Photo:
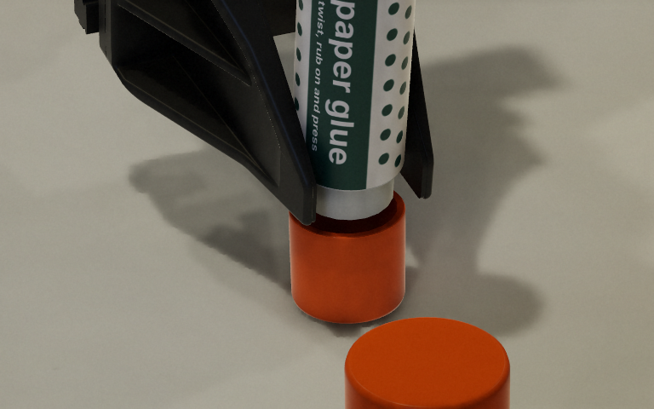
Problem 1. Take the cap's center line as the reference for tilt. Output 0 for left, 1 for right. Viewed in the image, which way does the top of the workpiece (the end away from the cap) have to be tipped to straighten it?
0

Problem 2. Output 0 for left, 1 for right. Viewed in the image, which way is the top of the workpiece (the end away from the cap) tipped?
1

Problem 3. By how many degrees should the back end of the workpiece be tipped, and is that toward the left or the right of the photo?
3°, toward the left.

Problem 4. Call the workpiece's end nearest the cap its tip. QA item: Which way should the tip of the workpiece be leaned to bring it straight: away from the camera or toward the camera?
The tip should be leaned 7° toward the camera.

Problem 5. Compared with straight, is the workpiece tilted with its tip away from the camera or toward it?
It's tilted with its tip away from the camera.

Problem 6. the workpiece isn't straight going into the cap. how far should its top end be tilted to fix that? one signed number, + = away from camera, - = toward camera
+7°
